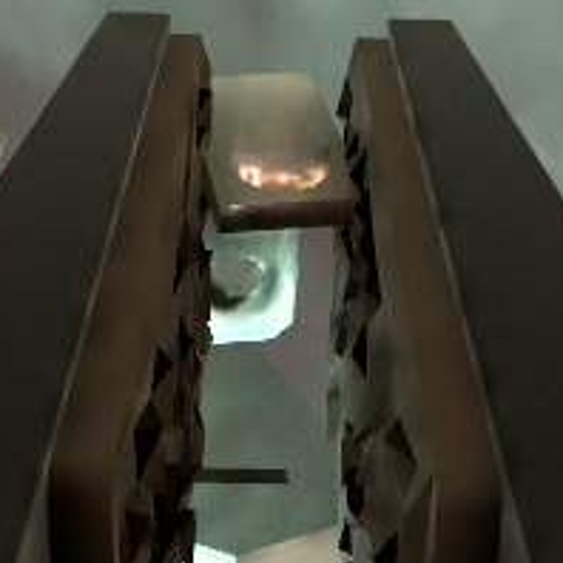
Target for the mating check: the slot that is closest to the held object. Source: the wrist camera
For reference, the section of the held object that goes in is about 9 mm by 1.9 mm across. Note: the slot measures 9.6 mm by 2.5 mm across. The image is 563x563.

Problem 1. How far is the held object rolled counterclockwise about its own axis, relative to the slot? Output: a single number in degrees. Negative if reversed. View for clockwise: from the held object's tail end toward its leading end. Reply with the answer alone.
9
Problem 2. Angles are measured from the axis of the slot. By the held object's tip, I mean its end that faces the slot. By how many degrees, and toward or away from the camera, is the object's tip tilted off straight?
20 degrees, away from the camera.
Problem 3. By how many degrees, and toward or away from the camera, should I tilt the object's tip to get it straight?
20 degrees, toward the camera.
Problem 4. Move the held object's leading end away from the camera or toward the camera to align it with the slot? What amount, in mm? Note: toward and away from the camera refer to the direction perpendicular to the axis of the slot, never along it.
Away, 3 mm
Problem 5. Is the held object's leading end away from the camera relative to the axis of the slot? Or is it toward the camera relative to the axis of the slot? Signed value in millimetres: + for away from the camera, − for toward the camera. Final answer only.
-3
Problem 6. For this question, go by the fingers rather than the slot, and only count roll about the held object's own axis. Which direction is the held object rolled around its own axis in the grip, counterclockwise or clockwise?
Counterclockwise
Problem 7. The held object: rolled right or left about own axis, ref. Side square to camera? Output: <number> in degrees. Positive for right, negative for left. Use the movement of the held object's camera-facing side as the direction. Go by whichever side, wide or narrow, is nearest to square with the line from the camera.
13
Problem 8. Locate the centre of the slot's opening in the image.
[229, 475]
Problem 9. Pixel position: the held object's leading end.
[231, 333]
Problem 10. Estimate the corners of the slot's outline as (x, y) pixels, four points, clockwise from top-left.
[171, 467], [286, 469], [289, 484], [171, 482]
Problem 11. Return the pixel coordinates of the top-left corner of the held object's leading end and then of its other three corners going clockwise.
[171, 330], [285, 320], [291, 336], [174, 346]
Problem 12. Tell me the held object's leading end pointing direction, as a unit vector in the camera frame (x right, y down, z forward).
[-0.06, 0.80, 0.59]
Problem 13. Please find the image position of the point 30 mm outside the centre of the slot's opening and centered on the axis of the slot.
[246, 118]
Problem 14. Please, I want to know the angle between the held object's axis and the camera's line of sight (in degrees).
49°
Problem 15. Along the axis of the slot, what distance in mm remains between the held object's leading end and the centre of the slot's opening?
14 mm
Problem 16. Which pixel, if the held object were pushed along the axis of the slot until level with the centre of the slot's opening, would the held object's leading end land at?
[223, 495]
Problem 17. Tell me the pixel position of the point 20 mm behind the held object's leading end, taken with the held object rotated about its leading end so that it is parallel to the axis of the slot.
[243, 74]
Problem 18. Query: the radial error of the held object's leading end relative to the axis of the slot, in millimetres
3 mm
